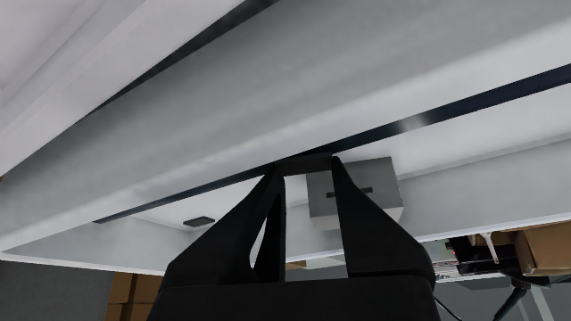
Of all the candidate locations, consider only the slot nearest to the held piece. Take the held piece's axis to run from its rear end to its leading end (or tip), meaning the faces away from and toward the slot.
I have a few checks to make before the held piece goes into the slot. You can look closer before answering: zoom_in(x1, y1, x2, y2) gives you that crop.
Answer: zoom_in(210, 30, 420, 240)
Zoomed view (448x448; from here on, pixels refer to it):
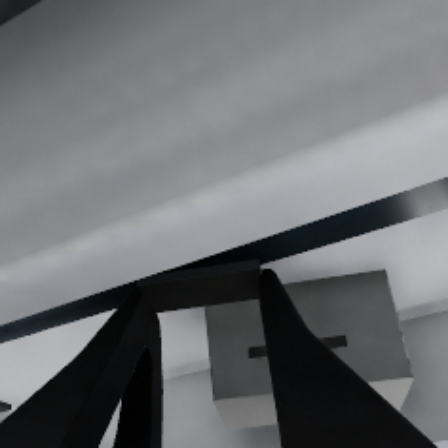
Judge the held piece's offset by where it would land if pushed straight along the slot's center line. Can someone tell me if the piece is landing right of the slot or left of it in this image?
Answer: It's landing left of it.
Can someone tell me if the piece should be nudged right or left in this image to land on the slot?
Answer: It should be nudged right.
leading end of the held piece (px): (208, 301)
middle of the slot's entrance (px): (296, 347)
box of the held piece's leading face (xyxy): [152, 288, 266, 314]
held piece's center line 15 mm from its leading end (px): (197, 272)
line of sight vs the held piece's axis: 27 degrees
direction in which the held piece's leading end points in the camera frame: [0.23, 0.46, 0.86]
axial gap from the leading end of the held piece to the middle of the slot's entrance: 39 mm
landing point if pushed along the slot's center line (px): (227, 356)
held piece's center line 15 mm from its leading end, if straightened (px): (198, 272)
